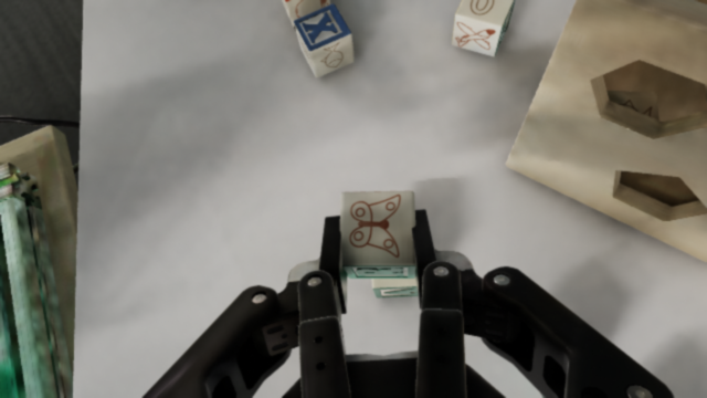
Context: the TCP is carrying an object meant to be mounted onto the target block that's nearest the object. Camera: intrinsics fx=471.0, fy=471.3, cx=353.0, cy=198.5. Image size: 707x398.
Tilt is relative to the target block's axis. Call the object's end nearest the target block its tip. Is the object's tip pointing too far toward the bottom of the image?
No
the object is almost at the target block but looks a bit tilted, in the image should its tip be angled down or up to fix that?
its tip should be angled down.
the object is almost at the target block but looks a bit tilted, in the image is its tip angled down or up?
its tip is angled up.
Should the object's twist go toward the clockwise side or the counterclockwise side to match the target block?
counterclockwise
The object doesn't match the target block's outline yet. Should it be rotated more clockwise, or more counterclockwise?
It should be rotated more counterclockwise.
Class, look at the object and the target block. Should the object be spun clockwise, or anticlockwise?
anticlockwise
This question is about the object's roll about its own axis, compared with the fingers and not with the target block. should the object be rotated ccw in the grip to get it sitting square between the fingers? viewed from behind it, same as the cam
yes
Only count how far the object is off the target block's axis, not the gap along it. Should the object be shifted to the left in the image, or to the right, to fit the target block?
It should be shifted to the right.
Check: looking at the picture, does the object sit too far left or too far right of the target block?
Too far left
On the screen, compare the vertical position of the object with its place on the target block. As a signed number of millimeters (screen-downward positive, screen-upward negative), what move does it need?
-2.6 mm
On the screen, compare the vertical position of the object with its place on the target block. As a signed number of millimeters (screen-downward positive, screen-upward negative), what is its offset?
+2.6 mm
